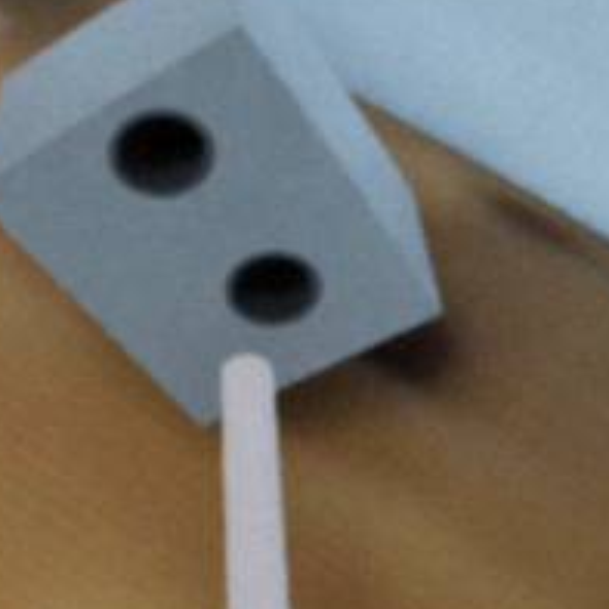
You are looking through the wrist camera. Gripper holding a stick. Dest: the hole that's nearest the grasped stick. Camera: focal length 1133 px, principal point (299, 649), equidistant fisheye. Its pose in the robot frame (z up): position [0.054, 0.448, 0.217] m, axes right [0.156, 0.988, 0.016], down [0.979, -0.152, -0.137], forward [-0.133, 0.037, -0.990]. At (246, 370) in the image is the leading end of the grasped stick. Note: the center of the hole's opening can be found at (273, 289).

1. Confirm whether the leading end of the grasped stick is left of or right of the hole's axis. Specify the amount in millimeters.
4.8 mm left
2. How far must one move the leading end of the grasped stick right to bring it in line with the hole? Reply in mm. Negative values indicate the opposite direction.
4.8
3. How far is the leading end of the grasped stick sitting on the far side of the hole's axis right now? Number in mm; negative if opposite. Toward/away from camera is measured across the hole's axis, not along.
-7.4
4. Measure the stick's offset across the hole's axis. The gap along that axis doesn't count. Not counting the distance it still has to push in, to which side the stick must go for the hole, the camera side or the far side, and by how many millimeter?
To the far side, 7.4 mm.
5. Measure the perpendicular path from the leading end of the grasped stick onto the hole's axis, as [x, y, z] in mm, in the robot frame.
[3.7, 4.5, -6.6]
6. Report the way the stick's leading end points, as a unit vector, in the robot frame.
[-0.92, 0.09, -0.39]
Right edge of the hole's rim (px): (313, 287)
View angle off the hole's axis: 38°
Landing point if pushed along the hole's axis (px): (241, 255)
